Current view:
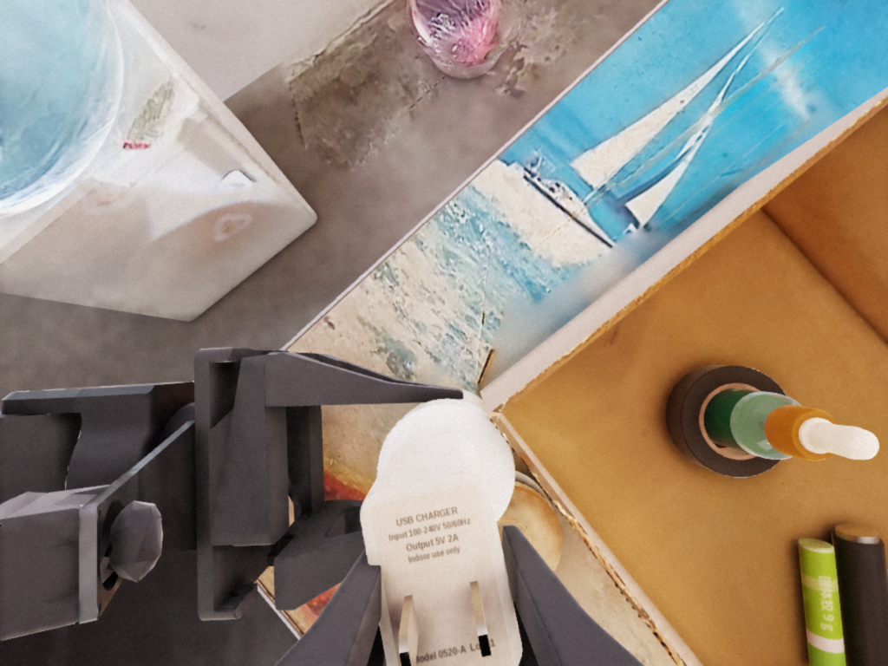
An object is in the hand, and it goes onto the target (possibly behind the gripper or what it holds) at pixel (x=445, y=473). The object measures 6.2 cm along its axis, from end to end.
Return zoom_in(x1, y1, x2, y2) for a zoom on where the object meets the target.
zoom_in(210, 346, 530, 666)
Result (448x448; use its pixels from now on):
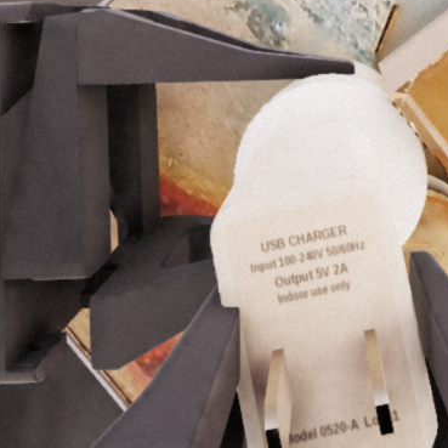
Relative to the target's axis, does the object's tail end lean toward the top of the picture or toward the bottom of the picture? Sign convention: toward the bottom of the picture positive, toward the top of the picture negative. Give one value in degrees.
0
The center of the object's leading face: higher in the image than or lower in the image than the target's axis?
lower
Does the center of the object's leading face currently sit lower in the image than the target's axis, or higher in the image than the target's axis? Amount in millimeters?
lower, 2.3 mm
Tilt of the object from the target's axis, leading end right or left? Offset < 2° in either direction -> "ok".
left
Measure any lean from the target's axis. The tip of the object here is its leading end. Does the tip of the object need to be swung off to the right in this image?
Yes.
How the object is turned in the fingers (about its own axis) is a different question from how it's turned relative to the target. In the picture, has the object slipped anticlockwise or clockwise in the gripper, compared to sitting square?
anticlockwise
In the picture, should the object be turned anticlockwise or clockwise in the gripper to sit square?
clockwise
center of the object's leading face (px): x=322, y=221
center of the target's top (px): x=329, y=178
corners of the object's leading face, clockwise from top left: x=245, y=143, x=363, y=118, x=400, y=301, x=280, y=327
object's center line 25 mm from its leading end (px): x=322, y=267
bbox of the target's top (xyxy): [235, 82, 425, 277]
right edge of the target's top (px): x=427, y=180
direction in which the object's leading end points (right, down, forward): [-0.01, 0.08, 1.00]
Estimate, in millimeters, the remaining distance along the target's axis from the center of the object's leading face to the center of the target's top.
Unclear from nearly end-on: roughly 12 to 30 mm. A look from the side would help.
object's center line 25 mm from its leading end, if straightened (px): x=314, y=267
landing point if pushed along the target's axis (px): x=328, y=187
